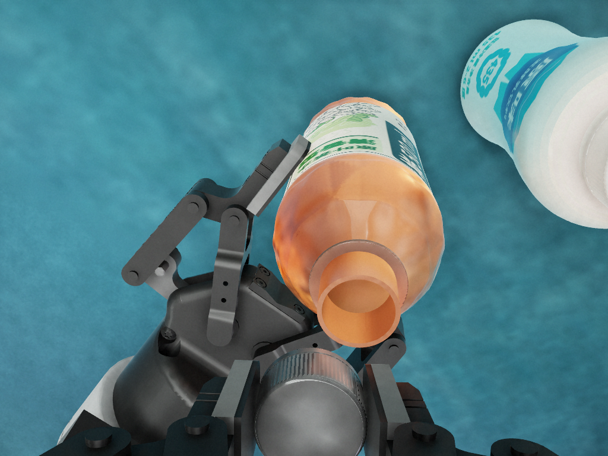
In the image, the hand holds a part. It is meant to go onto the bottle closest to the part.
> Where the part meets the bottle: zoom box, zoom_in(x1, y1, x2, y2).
zoom_in(190, 166, 480, 456)
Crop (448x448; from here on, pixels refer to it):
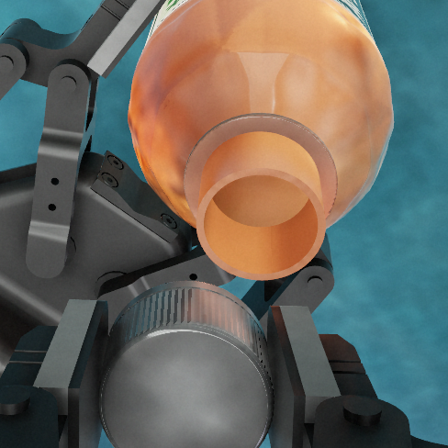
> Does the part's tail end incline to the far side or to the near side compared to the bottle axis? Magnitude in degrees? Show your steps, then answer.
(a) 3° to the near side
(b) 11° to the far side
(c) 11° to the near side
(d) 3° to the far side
If it were straight, the part would be seen about 39° from end-on
It's seen about 28° from end-on
Its tail end leans 39 - 28 = 11° to the near side, so its leading end points to the far side
Answer: c
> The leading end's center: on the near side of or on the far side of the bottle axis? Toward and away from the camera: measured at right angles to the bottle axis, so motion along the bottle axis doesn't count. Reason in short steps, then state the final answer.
Leading end at (186, 355), bottle at (260, 225)
Gap along the axis ≈ 17.0 mm
Pushed straight on, it lands at (192, 301)
Its miss has a component of 79.3 px to the far side
Scale that way ≈ 4.3 px/mm
Offset = 79.3 / 4.3 = 18.4 mm
Answer: far side
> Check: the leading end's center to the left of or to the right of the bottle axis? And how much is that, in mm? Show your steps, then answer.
Leading end at (186, 355), bottle at (260, 225)
Gap along the axis ≈ 17.0 mm
Pushed straight on, it lands at (192, 301)
Its miss has a component of 64.2 px left
Scale that way ≈ 5.06 px/mm
Offset = 64.2 / 5.06 = 12.7 mm
Answer: left, 12.7 mm
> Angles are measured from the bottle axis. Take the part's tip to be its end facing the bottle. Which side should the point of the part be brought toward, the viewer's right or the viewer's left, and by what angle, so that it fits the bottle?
The viewer's right, 3°
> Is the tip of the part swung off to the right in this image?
No.
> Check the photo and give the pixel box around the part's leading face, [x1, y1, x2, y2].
[106, 280, 267, 428]
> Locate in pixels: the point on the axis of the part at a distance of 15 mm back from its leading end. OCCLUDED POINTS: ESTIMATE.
(186, 399)
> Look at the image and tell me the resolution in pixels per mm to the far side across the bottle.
4.5
